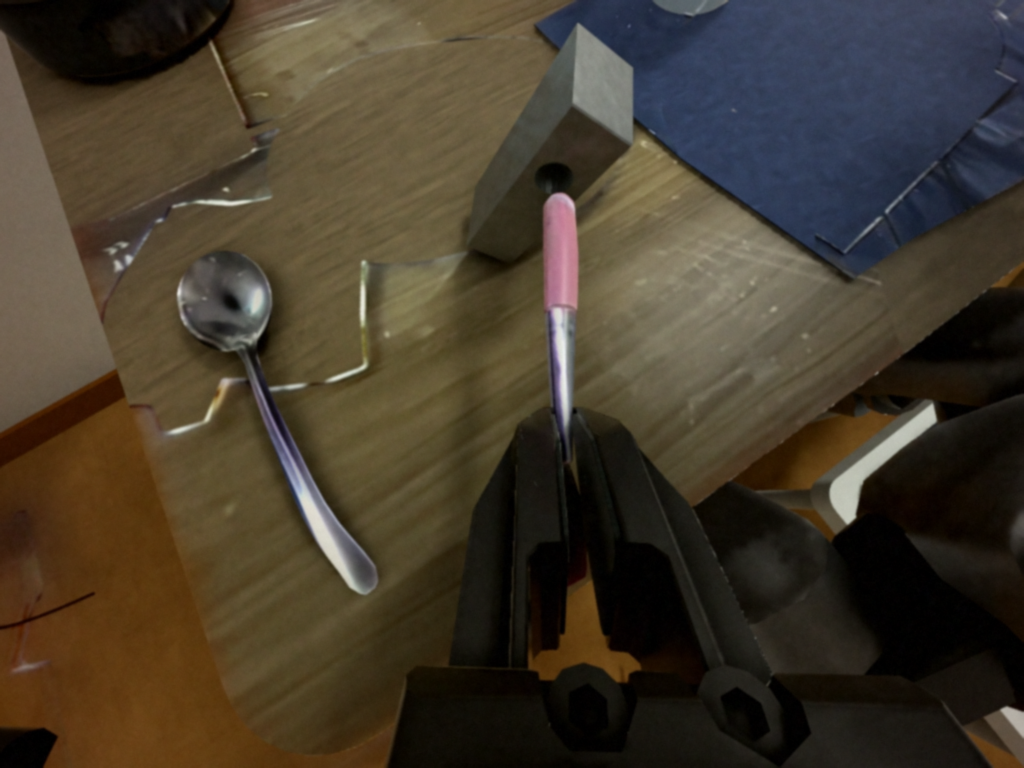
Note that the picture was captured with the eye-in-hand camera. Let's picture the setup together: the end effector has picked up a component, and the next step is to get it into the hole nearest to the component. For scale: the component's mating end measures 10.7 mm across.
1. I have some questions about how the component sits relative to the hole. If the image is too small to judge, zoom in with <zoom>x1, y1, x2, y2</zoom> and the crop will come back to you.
<zoom>430, 110, 660, 340</zoom>
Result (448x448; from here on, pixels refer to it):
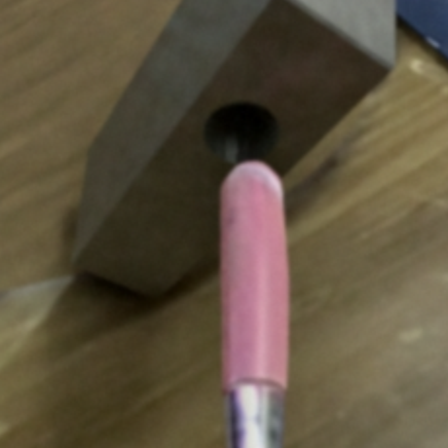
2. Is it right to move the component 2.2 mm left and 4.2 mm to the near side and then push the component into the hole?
Not yet. That move goes the wrong way. Swing the component's tail end 4 degrees left, pivoting on its leading end. Move the component 2.2 mm left and 4.2 mm to the far side. Then guide it straight in.
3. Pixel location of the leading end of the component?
(250, 172)
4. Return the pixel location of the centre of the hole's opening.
(241, 134)
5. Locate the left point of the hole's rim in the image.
(203, 133)
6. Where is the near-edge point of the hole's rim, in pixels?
(243, 101)
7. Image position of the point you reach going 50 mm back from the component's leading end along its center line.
(254, 432)
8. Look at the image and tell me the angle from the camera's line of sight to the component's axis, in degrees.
46 degrees
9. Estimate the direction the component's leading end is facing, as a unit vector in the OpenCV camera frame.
[0.03, -0.95, 0.30]
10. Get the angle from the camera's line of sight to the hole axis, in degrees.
45 degrees
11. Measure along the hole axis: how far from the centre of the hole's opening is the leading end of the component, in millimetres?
12.7 mm
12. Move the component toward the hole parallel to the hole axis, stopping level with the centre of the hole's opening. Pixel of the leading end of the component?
(254, 115)
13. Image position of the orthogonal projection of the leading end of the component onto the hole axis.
(236, 190)
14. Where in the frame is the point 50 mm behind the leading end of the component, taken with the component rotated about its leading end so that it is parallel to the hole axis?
(232, 433)
